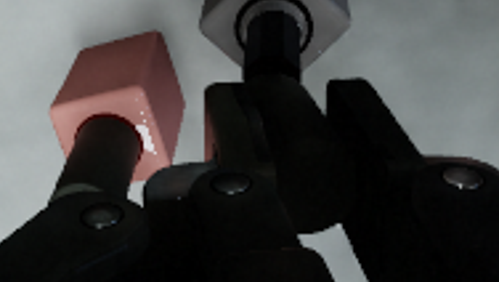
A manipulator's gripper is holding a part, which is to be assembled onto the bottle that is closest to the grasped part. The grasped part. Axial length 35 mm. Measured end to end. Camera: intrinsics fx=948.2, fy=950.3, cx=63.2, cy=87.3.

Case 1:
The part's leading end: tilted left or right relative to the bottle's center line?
Left
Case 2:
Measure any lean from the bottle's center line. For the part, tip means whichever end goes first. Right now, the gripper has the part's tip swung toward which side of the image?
Left
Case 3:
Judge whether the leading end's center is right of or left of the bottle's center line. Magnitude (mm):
0.2 mm left
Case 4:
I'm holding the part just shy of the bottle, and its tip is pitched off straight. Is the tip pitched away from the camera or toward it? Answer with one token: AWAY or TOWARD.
AWAY
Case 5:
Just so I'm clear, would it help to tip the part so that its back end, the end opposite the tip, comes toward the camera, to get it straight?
No
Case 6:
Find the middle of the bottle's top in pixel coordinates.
(271, 82)
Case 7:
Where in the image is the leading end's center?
(270, 114)
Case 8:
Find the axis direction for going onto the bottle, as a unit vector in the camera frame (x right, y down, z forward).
[0.21, -0.40, 0.89]
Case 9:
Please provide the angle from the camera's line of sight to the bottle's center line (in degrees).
24
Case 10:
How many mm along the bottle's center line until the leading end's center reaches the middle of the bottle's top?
15.6 mm
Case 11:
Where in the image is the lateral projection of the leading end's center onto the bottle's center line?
(270, 115)
